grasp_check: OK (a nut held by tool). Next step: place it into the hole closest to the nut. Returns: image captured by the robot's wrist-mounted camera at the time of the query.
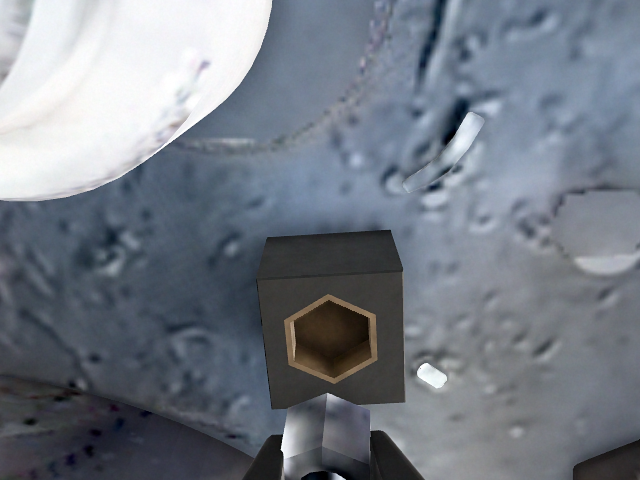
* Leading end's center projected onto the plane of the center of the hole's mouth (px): (329, 373)
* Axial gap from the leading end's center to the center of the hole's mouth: 16.3 mm

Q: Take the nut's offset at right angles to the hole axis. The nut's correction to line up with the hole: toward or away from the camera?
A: Toward

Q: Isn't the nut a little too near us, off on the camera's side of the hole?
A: No
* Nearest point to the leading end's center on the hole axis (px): (332, 387)

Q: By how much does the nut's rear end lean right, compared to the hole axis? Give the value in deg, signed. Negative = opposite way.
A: -5.0
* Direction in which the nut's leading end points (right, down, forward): [0.09, -0.55, 0.83]
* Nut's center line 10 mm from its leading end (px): (325, 473)
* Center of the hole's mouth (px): (331, 340)

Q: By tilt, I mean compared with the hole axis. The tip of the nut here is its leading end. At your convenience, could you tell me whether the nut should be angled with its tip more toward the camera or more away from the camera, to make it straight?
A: Away

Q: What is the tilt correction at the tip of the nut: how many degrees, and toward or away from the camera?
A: 12.8° away from the camera
